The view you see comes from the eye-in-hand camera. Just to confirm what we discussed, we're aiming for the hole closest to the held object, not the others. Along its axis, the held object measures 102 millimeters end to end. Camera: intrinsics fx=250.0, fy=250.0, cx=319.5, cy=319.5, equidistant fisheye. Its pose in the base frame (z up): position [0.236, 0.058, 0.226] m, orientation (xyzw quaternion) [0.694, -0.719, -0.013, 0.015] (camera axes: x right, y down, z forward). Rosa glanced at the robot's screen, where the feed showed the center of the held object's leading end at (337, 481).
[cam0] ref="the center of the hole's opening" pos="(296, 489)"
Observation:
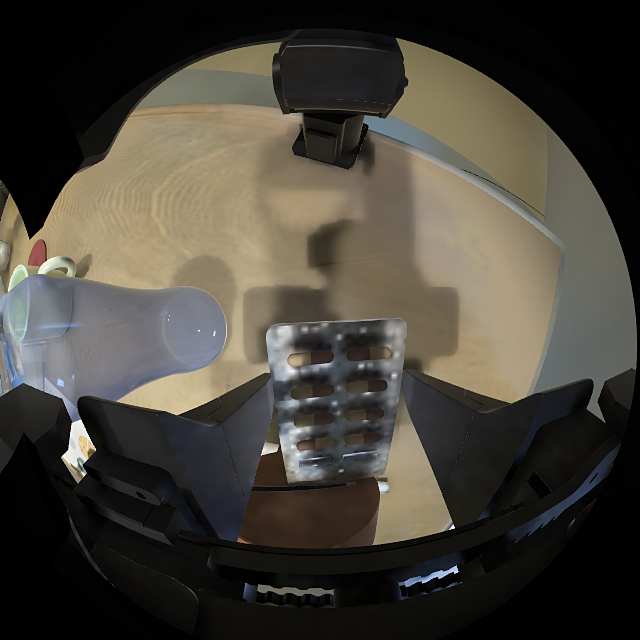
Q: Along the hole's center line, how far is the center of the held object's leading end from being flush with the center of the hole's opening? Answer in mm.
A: 2 mm

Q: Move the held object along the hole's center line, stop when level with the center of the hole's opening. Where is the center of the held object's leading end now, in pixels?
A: (337, 484)

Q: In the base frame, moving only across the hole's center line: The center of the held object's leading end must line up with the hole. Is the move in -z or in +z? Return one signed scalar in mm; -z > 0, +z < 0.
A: -4

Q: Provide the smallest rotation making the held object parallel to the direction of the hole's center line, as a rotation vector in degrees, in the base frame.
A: [0, 15, 0]

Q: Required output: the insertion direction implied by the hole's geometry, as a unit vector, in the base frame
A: [-1.00, 0.00, 0.00]

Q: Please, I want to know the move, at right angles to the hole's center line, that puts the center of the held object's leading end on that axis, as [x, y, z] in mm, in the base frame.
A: [0.0, 24.6, 4.1]

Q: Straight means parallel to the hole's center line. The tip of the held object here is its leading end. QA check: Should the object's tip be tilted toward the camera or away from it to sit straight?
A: The tip should be tilted 15° toward the camera.

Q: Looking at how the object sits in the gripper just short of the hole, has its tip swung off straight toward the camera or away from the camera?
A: Its tip has swung 15° away from the camera.

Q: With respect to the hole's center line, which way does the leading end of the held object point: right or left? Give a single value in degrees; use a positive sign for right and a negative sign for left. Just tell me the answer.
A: 0

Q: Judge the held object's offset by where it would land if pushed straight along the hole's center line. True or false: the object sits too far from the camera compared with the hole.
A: True
